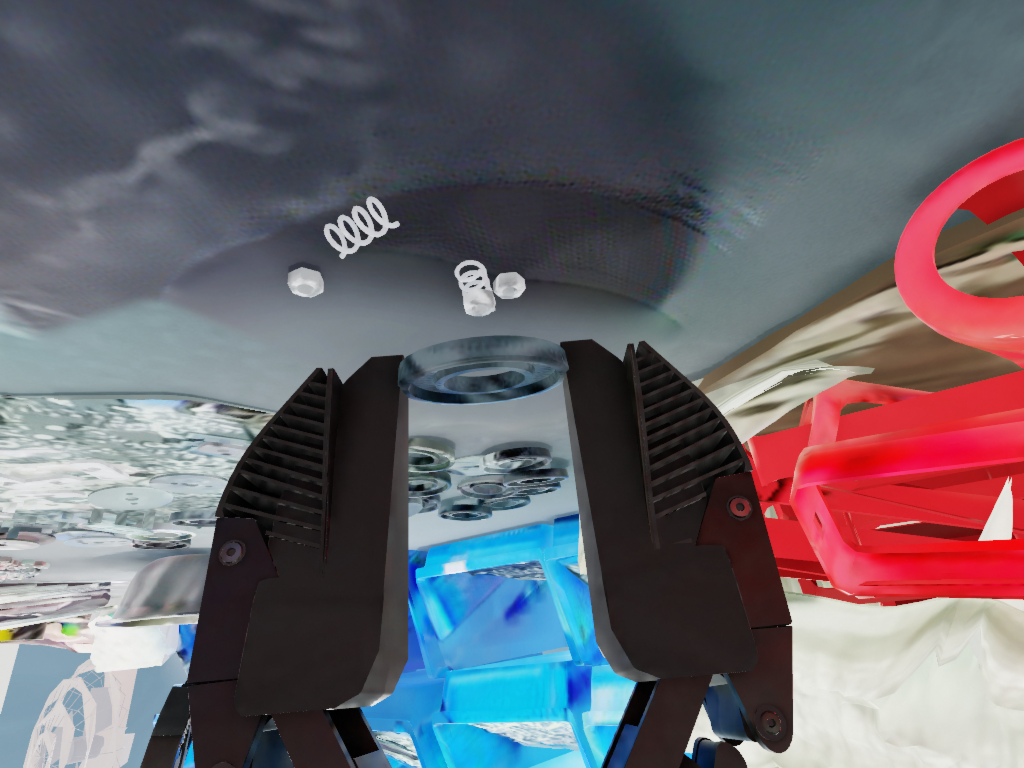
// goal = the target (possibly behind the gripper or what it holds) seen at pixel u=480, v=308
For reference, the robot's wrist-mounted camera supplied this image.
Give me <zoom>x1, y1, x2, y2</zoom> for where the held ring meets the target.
<zoom>370, 220, 600, 450</zoom>
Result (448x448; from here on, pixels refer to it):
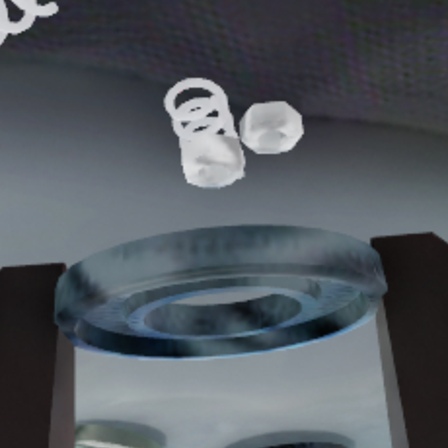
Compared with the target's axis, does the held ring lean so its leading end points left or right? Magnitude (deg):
0.8° left
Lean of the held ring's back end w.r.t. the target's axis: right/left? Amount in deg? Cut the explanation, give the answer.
0.8° right
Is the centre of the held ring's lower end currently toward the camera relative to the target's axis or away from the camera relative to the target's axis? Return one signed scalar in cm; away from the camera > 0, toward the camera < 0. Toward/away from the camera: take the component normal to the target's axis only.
-0.24
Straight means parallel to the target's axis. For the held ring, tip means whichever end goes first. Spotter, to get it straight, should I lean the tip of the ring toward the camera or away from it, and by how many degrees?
Away from the camera, 9.9°
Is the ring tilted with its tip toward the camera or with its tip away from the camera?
It's tilted 9.9° with its tip toward the camera.
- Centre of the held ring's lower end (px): (220, 282)
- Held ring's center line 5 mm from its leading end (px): (223, 315)
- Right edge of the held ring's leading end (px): (381, 268)
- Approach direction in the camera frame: [-0.09, -0.90, 0.42]
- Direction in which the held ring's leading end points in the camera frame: [-0.10, -0.96, 0.25]
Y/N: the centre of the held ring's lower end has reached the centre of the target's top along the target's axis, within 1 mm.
No
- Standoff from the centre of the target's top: 2.03 cm
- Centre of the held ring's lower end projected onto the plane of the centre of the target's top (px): (211, 165)
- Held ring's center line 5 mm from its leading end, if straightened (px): (222, 313)
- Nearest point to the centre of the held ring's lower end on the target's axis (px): (224, 289)
